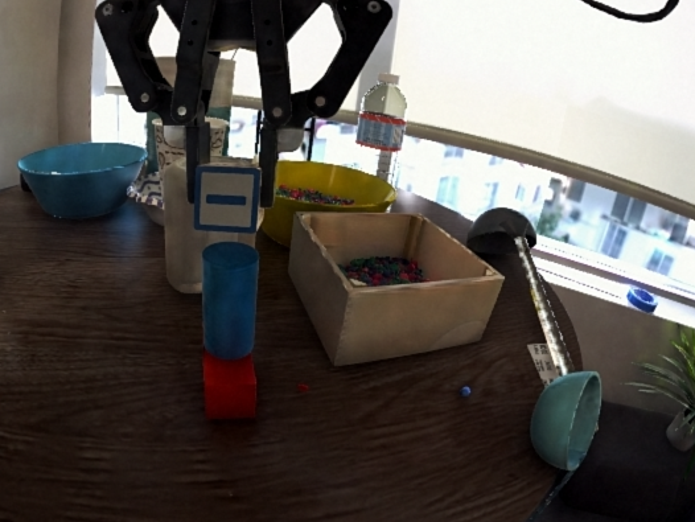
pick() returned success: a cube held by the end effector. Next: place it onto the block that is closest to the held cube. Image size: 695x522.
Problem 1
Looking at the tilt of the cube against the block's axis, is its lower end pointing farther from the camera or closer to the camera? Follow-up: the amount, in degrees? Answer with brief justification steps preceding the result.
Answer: If it were straight, the cube would be seen about 67° from end-on
It's seen about 77° from end-on
Its rear end leans 77 - 67 = 10° farther from the camera, so its lower end points closer to the camera
So: Closer, 10 deg
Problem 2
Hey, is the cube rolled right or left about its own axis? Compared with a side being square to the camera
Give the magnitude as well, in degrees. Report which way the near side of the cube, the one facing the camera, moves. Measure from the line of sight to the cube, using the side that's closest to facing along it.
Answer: Left, 11 deg
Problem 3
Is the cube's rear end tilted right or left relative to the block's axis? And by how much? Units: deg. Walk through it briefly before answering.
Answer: Lower end at (230, 225)
20 mm back along its center line: (231, 184)
If it were straight, that would be at (232, 186)
The difference has a component of 0.9 px left
At about 2.08 px/mm, that's 0.9 / 2.08 = 0.4 mm
Its rear end leans asin(0.4 / 20) = 1° that way, so its lower end points right
So: Left, 1 deg
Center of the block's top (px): (230, 253)
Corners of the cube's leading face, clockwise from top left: (193, 230), (209, 217), (263, 220), (256, 234)
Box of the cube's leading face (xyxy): [193, 217, 263, 234]
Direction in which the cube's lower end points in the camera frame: [-0.06, 0.97, 0.22]
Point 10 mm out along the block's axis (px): (231, 235)
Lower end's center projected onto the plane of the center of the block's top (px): (229, 252)
